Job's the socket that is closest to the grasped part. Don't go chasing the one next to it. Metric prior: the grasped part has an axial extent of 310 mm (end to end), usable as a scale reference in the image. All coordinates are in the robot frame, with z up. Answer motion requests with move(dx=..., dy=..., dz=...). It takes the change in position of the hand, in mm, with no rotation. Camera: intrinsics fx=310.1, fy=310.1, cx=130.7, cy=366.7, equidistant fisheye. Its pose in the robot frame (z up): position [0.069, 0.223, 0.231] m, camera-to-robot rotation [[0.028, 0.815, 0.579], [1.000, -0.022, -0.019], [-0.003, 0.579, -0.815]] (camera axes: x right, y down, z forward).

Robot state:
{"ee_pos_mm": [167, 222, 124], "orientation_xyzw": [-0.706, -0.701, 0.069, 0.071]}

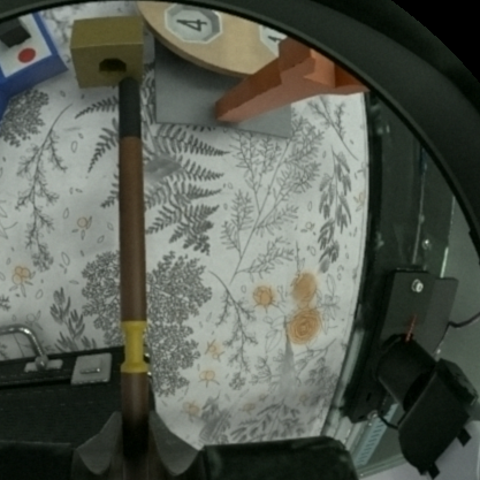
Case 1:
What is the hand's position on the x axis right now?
167 mm
